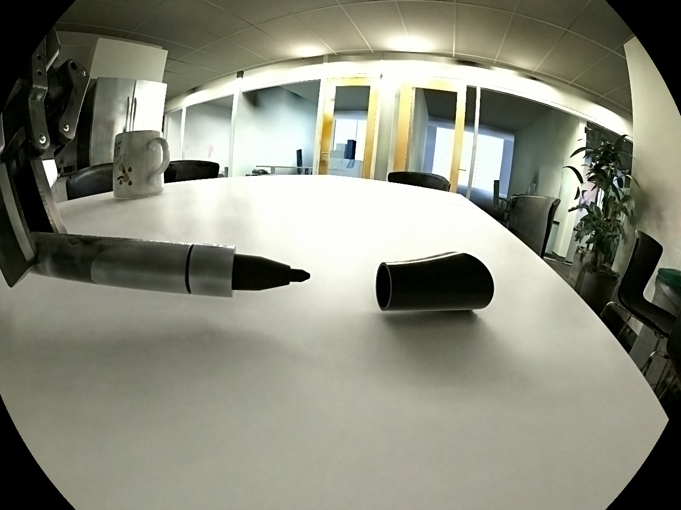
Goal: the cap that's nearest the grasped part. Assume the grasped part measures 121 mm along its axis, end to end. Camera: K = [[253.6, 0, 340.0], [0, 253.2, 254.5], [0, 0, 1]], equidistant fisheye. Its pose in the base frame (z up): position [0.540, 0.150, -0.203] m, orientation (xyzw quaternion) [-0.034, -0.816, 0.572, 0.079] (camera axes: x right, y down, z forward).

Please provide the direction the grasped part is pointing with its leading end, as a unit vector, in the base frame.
[-0.98, -0.16, -0.09]
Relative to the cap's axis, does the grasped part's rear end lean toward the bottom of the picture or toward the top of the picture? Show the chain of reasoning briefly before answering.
Leading end at [310, 276]
50 mm back along its center line: [153, 265]
If it were straight, that would be at [164, 271]
The difference has a component of 4.7 px toward the top of the picture
At about 3.14 px/mm, that's 4.7 / 3.14 = 1.5 mm
Its rear end leans asin(1.5 / 50) = 2° that way, so its leading end points toward the bottom of the picture
Final answer: up
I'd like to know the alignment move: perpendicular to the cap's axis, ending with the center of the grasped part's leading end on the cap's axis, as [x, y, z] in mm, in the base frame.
[0.0, 3.6, -1.9]
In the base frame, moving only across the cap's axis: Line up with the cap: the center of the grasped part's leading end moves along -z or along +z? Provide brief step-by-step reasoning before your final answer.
Move toward the bottom of the picture ≈ 3.3 mm, along [-0.02, 0.44, -0.90]
Move to the far side ≈ -2.4 mm, along [-0.01, -0.90, -0.44]
z: 3.3 × -0.9 + -2.4 × -0.44 = -1.9 mm
Final answer: -z
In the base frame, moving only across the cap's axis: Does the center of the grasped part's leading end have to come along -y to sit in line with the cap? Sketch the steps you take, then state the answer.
Move toward the bottom of the picture ≈ 3.3 mm, along [-0.02, 0.44, -0.90]
Move to the far side ≈ -2.4 mm, along [-0.01, -0.90, -0.44]
y: 3.3 × 0.44 + -2.4 × -0.9 = 3.6 mm
Final answer: no
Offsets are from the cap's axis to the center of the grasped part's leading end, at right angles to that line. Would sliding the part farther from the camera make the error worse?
Yes
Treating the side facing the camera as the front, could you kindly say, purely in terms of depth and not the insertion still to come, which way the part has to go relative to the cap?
Toward the front
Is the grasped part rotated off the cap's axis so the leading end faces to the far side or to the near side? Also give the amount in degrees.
far side, 11°
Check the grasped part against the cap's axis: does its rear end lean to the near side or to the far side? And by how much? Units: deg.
near side, 11°
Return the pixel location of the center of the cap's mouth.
[383, 286]
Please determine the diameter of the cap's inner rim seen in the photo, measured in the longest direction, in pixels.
42 px
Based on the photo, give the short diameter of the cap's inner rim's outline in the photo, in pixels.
14 px
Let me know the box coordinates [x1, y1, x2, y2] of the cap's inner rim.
[376, 265, 390, 307]
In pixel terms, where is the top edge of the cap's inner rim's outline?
[382, 265]
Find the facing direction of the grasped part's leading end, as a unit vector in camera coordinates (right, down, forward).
[0.94, 0.07, 0.34]
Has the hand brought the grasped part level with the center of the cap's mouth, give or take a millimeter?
no
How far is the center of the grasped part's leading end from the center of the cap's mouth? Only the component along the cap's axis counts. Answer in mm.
22.9 mm
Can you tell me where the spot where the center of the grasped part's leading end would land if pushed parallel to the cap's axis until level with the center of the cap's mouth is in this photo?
[380, 276]
